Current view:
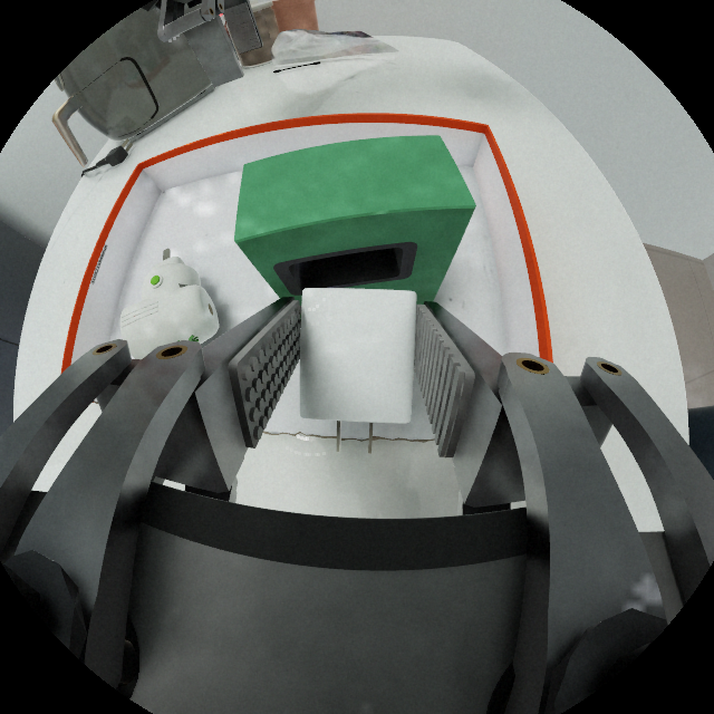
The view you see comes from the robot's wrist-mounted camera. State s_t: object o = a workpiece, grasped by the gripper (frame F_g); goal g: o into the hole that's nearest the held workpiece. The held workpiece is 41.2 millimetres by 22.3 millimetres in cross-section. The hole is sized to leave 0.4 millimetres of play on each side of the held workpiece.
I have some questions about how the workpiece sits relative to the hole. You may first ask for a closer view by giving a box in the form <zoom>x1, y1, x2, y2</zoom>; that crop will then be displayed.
<zoom>180, 180, 510, 510</zoom>
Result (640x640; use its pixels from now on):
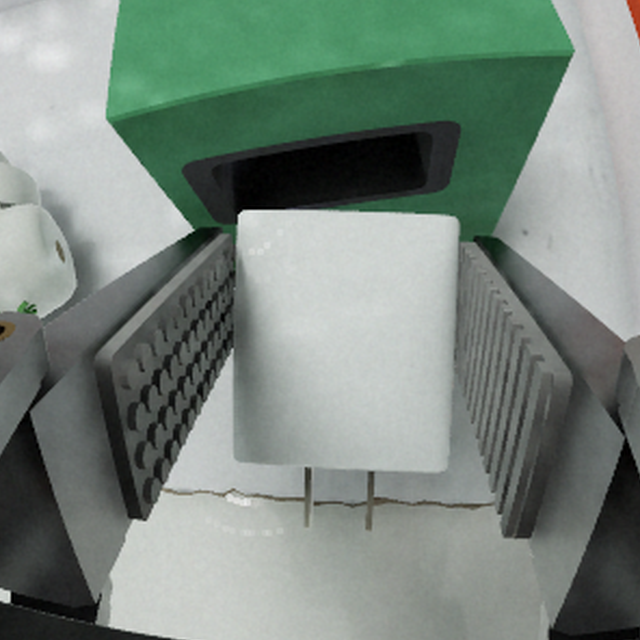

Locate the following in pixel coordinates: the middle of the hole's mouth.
[325, 176]

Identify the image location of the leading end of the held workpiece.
[349, 220]

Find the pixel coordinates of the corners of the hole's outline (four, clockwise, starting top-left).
[206, 166], [434, 130], [426, 188], [237, 217]

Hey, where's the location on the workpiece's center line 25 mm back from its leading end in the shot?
[345, 345]

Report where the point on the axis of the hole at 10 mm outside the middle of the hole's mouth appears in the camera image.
[332, 220]

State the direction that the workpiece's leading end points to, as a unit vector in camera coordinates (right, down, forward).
[0.04, -1.00, -0.06]

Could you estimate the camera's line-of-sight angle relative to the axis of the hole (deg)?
60

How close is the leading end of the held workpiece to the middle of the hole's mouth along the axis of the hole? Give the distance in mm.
8.7 mm

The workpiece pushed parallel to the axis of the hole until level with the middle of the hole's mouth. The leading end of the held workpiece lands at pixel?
[343, 182]

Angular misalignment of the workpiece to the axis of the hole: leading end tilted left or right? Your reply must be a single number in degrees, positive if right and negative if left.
11

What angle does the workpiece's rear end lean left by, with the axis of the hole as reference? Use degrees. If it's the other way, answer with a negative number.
11

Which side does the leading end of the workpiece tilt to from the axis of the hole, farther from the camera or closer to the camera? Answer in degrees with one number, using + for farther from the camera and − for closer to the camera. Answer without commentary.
-15

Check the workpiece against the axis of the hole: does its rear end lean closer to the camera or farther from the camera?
farther

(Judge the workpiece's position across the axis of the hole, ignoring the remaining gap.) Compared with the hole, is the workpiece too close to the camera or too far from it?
Too far

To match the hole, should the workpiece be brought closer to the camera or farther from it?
Closer
